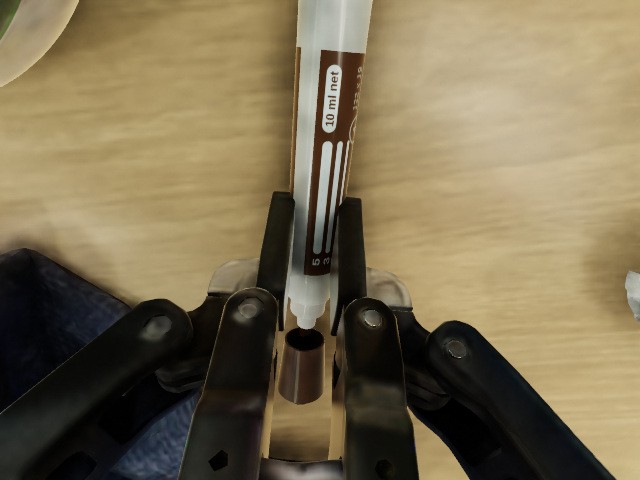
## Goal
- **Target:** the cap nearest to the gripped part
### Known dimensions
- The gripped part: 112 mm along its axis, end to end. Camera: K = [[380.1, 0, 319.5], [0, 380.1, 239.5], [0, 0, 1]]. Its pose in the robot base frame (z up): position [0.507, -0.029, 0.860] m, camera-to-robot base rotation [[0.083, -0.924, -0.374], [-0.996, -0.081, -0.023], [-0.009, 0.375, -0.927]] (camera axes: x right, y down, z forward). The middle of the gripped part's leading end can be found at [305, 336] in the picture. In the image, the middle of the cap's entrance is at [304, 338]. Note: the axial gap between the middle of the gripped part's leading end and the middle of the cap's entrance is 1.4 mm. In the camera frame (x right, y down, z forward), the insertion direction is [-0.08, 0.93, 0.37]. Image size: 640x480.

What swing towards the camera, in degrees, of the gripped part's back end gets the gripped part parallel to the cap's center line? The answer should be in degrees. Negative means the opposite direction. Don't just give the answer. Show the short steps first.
If it were straight, the gripped part would be seen about 54° from end-on
It's seen about 48° from end-on
Its back end leans 54 - 48 = 6° nearer to the camera, so its leading end points further from the camera
=> -6
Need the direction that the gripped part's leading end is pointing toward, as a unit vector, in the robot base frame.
[-1.00, 0.01, -0.10]
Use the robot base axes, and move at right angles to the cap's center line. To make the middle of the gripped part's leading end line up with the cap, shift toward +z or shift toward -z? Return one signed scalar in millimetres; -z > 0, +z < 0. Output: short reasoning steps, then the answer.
Move to the right ≈ -0.3 mm, along [0.00, -1.00, 0.01]
Move further from the camera ≈ 0.4 mm, along [0.00, -0.01, -1.00]
z: -0.3 × 0.01 + 0.4 × -1.0 = -0.4 mm
=> 0.4
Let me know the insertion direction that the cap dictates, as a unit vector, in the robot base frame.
[-1.00, 0.00, 0.00]
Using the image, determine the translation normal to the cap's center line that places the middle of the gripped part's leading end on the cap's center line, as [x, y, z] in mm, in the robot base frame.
[0.0, 0.3, -0.4]
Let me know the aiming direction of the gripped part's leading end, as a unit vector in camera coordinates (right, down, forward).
[-0.09, 0.88, 0.46]
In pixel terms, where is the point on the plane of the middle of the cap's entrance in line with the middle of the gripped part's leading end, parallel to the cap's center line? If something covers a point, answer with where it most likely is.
[305, 339]
